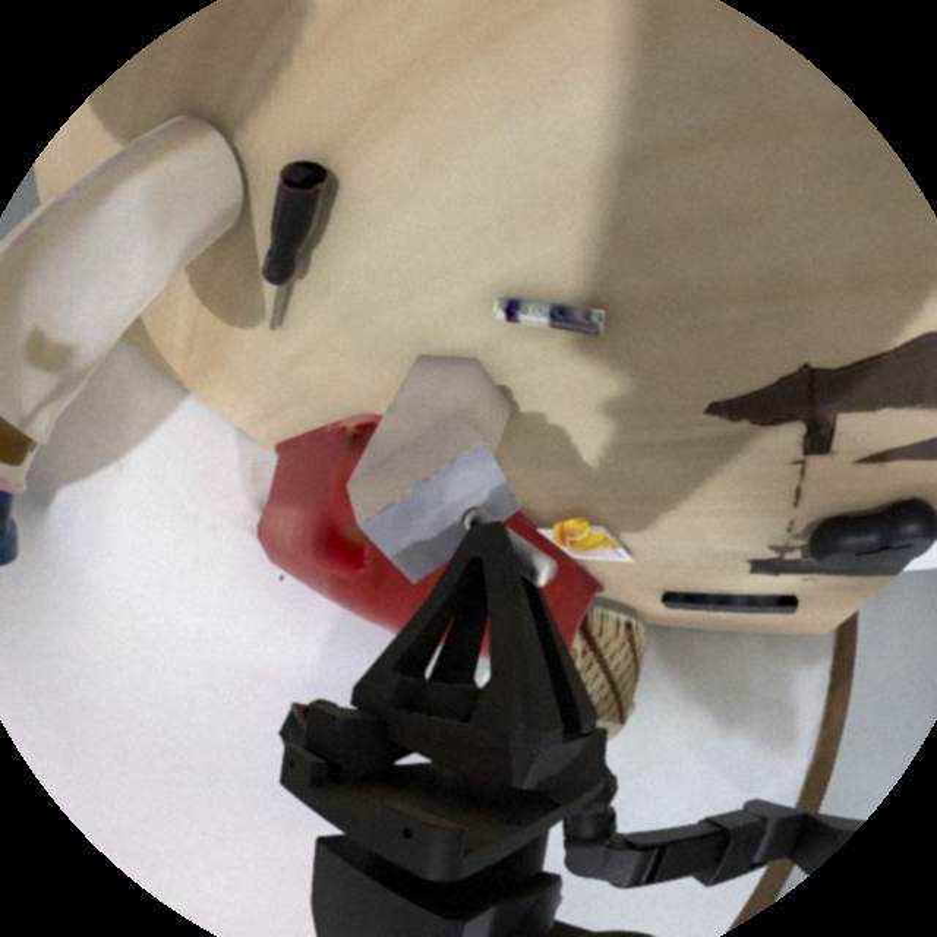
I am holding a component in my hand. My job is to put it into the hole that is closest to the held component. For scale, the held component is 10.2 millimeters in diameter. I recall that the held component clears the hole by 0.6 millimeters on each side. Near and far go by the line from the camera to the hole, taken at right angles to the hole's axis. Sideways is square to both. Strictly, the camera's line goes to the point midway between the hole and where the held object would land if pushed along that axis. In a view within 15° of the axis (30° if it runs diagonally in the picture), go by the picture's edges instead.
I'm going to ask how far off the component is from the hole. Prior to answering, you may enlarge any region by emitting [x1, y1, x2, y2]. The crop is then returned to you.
[430, 470, 580, 620]
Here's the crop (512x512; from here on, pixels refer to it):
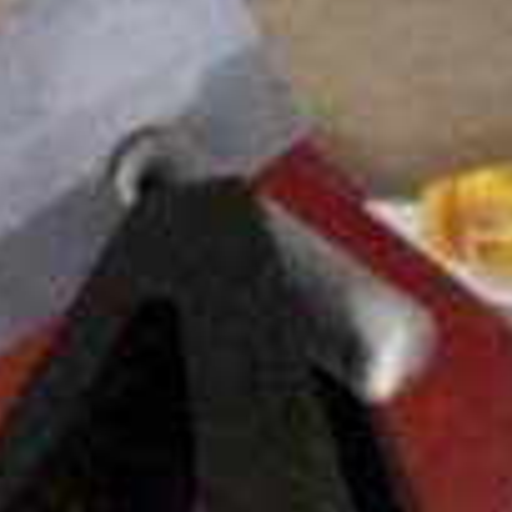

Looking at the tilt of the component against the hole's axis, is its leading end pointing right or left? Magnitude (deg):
left, 9.5°

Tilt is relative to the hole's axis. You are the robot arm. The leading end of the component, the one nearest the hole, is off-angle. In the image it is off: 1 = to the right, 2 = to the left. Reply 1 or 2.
2

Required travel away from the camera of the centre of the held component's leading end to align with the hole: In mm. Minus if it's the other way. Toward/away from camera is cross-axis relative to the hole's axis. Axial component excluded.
0.4

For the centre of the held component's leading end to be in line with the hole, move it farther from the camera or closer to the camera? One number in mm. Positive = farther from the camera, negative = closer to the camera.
0.4

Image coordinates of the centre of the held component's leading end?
[146, 164]

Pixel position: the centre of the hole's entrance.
[145, 166]

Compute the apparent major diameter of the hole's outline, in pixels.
95 px

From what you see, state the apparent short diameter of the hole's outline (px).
70 px

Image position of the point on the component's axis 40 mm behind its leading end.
[373, 338]

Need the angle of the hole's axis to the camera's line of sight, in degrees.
41.7°

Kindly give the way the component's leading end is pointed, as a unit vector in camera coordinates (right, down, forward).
[-0.55, -0.34, 0.76]

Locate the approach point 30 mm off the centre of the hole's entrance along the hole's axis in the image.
[266, 316]

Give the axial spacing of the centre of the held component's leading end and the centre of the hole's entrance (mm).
0.4 mm

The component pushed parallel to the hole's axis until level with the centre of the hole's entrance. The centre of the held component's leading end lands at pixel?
[145, 163]

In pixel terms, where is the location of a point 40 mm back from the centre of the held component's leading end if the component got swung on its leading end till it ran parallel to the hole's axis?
[317, 375]
